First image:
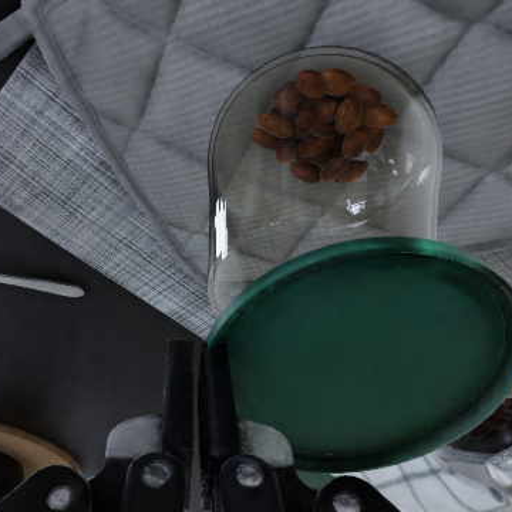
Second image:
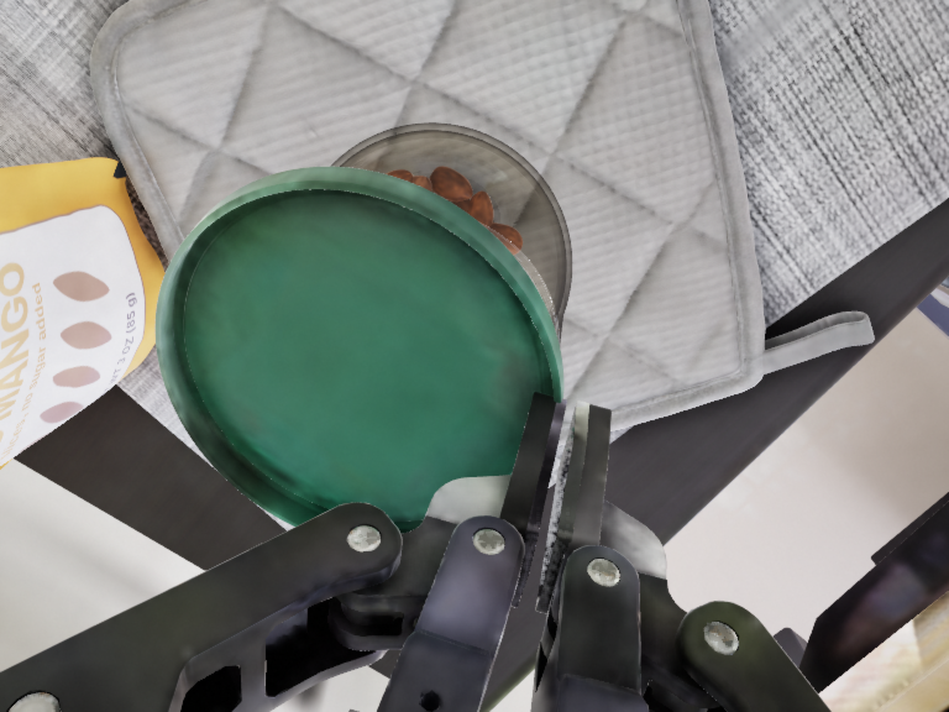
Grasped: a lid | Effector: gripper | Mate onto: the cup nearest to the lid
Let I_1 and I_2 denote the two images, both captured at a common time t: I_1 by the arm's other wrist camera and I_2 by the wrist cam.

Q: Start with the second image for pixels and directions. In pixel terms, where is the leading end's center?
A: (359, 372)
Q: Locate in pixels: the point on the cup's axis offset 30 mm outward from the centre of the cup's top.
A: (408, 402)
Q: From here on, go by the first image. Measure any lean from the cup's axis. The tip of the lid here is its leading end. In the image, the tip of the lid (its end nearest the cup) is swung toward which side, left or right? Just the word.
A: left
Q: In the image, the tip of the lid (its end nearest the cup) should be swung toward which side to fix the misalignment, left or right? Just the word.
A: right
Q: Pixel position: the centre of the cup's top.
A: (315, 300)
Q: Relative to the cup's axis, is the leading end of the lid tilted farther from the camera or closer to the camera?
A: Farther
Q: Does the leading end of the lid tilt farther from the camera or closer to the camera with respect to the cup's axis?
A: Farther
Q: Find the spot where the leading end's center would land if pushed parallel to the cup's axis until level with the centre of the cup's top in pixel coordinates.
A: (352, 308)
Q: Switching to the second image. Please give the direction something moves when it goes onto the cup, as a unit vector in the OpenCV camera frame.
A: [0.00, -0.38, 0.93]
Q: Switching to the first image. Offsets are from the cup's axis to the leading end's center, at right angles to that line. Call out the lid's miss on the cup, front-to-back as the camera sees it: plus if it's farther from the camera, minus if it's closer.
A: +4 mm
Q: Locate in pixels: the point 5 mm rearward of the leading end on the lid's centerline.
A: (358, 379)
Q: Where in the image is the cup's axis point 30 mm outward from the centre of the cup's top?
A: (313, 384)
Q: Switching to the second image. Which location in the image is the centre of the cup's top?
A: (418, 349)
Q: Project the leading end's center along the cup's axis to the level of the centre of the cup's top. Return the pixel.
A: (371, 337)
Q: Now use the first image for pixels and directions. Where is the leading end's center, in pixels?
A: (353, 366)
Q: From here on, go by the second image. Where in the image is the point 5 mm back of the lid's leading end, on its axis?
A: (351, 384)
